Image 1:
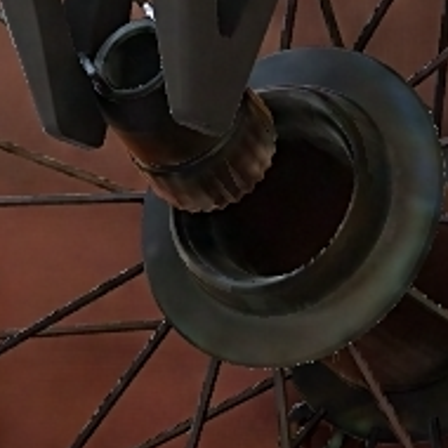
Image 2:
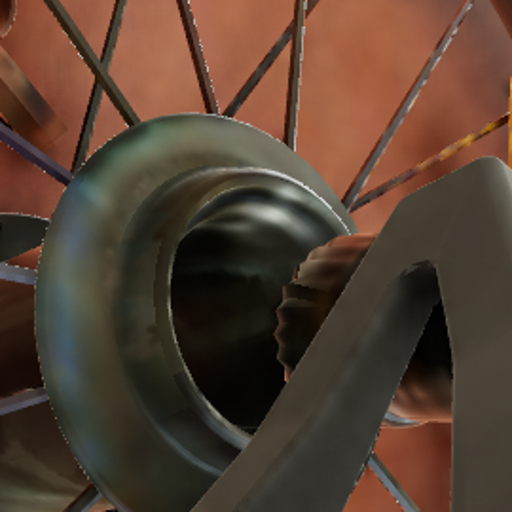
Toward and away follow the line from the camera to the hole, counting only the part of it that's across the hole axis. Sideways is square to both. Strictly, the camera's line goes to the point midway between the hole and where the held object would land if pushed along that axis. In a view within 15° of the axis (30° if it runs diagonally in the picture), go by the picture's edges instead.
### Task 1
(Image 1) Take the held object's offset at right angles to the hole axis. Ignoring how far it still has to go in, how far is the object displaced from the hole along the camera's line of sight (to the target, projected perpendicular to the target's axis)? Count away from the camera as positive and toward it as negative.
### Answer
+5 mm

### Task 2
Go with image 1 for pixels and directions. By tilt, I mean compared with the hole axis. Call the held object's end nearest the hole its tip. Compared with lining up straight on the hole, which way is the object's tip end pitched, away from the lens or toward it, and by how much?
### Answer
Toward the lens, 7°

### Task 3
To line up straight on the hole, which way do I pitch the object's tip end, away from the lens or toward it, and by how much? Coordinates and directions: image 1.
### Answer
Away from the lens, 7°

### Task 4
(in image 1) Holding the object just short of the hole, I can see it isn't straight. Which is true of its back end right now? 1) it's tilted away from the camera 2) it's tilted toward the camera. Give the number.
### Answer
1

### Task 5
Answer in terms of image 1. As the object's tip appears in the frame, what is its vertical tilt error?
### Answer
Tip tilted down
